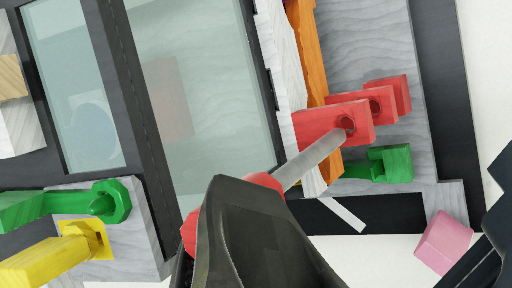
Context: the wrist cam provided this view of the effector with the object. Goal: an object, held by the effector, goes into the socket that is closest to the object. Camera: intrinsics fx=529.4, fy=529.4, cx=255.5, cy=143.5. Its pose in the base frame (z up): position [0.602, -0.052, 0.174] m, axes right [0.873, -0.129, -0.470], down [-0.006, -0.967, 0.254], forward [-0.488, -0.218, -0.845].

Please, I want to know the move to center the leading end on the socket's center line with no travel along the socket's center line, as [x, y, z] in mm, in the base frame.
[0.3, 2.4, 0.0]

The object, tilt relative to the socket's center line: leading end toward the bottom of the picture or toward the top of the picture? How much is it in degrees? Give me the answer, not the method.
Up, 1°

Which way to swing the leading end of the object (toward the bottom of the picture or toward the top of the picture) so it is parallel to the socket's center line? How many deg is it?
Down, 1°

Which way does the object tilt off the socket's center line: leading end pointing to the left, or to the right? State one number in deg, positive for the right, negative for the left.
-1

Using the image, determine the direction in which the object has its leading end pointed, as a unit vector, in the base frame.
[-0.02, 0.01, -1.00]

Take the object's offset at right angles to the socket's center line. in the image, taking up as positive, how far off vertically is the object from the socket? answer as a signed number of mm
-2.4 mm

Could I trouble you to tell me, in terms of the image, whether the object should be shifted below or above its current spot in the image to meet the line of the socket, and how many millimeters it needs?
Above, 2.4 mm

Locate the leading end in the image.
(342, 132)

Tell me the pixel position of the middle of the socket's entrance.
(344, 126)

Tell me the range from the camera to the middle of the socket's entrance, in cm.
25.2 cm

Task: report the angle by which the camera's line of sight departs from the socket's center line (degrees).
23°

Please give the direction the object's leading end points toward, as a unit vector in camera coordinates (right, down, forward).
[0.46, -0.27, 0.85]

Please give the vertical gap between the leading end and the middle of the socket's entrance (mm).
2.9 mm

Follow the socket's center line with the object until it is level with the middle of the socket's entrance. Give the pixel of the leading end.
(344, 131)

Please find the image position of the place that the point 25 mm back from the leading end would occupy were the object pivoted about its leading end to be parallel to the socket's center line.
(322, 146)
